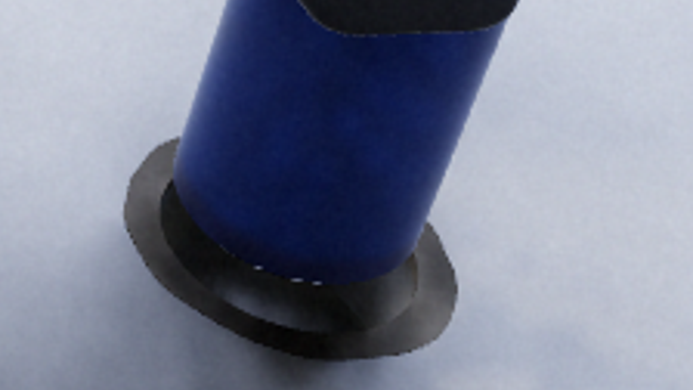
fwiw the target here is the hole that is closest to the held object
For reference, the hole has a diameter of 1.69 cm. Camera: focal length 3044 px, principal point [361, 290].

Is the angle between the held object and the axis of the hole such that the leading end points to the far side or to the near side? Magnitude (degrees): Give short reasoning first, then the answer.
If it were straight, the held object would be seen about 55° from end-on
It's seen about 51° from end-on
Its rear end leans 55 - 51 = 4° to the near side, so its leading end points to the far side
Answer: 4 deg to the far side
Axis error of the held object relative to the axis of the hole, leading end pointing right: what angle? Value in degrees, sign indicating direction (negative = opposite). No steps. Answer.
1
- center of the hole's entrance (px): [289, 241]
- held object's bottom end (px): [296, 200]
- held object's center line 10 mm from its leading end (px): [340, 78]
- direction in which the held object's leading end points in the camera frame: [-0.28, 0.71, 0.64]
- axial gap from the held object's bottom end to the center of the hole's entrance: 3.2 mm
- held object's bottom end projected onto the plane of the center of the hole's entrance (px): [280, 239]
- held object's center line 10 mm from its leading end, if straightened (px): [346, 74]
